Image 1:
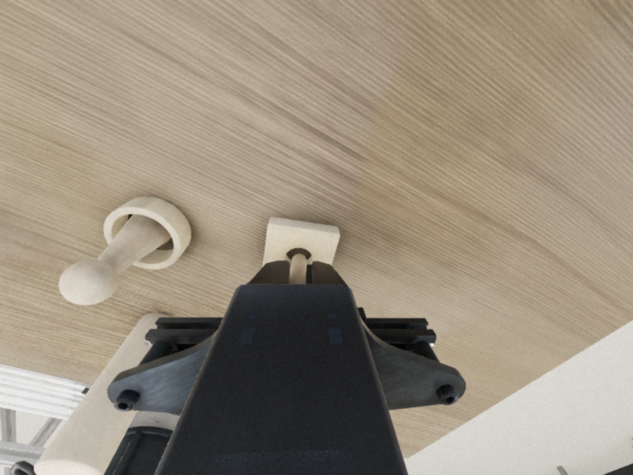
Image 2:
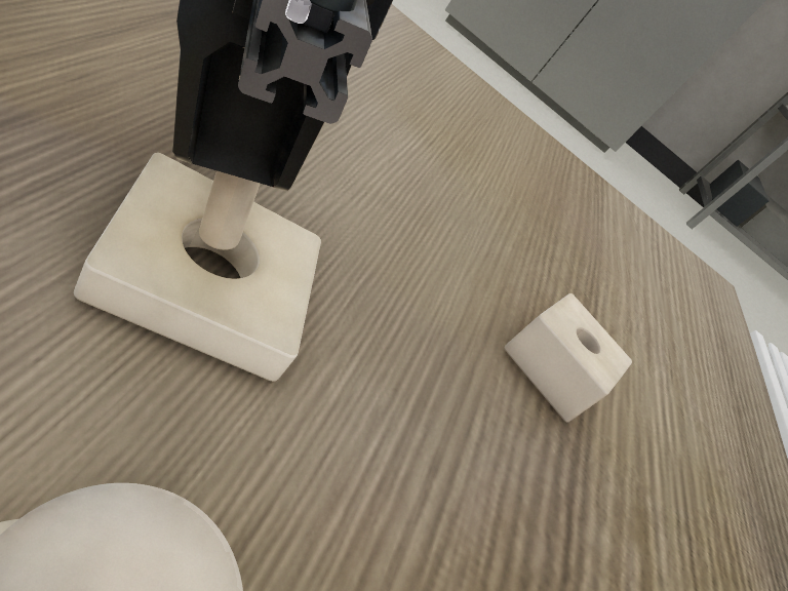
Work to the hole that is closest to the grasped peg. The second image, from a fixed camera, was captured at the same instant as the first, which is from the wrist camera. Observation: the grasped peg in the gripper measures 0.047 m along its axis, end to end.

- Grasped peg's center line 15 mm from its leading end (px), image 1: [298, 272]
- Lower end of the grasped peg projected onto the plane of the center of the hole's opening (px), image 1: [299, 258]

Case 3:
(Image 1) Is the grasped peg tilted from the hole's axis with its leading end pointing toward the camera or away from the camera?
Away
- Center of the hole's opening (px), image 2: [222, 246]

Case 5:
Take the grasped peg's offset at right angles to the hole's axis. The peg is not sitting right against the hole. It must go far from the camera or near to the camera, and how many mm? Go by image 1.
Far from the camera, by 1.6 mm.
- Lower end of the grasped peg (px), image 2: [218, 237]
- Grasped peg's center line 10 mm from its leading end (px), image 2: [230, 203]
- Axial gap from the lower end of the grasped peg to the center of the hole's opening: 2.0 mm
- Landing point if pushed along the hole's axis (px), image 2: [215, 243]
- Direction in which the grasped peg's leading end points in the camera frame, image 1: [-0.05, -0.38, 0.93]
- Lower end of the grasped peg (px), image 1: [299, 259]
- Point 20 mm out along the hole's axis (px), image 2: [259, 182]
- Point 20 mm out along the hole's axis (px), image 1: [297, 280]
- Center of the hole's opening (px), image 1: [298, 260]
